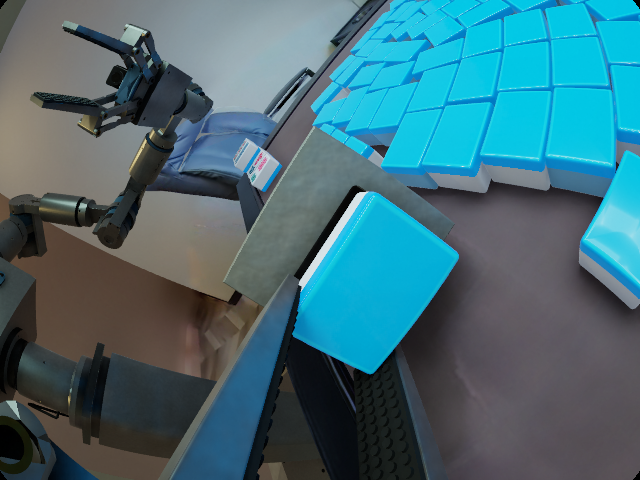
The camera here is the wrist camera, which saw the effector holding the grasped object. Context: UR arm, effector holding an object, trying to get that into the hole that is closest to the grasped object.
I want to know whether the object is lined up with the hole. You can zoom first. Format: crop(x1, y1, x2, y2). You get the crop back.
crop(280, 100, 550, 370)
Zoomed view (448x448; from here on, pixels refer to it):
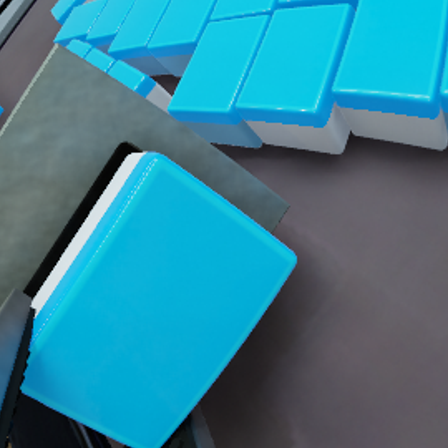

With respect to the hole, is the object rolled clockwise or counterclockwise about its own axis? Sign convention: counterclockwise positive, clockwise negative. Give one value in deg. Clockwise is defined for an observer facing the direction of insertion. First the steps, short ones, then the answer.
Across its leading end, its midline runs from (74, 371) to (195, 194)
Matched to the hole, that would run from (74, 372) to (195, 193)
So it's rolled about 0°
Answer: 0

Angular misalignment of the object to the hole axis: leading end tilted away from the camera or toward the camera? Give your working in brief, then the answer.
If it were straight, the object would be seen about 21° from end-on
It's seen about 19° from end-on
Its rear end leans 21 - 19 = 2° toward the camera, so its leading end points away from the camera
Answer: away

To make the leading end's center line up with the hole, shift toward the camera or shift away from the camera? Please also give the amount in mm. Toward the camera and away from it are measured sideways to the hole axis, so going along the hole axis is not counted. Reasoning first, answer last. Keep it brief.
Leading end at (134, 286), hole at (127, 270)
Gap along the axis ≈ 7.4 mm
Pushed straight in, it lands at (131, 276)
Its miss has a component of 6.6 px away from the camera
Scale that way ≈ 3.81 px/mm
Offset = 6.6 / 3.81 = 1.7 mm
Answer: 1.7 mm toward

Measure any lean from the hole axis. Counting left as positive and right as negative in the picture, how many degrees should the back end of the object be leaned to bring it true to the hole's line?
5°

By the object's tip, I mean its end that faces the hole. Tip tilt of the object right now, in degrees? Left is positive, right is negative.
+5°

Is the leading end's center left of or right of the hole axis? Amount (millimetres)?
0.3 mm right
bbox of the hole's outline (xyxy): [8, 137, 247, 382]
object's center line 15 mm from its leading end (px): (147, 307)
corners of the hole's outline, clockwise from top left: (123, 137), (247, 223), (128, 382), (8, 314)
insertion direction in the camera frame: [0.03, -0.22, 0.97]
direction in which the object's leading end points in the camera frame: [-0.03, -0.16, 0.99]
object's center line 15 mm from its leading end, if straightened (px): (142, 311)
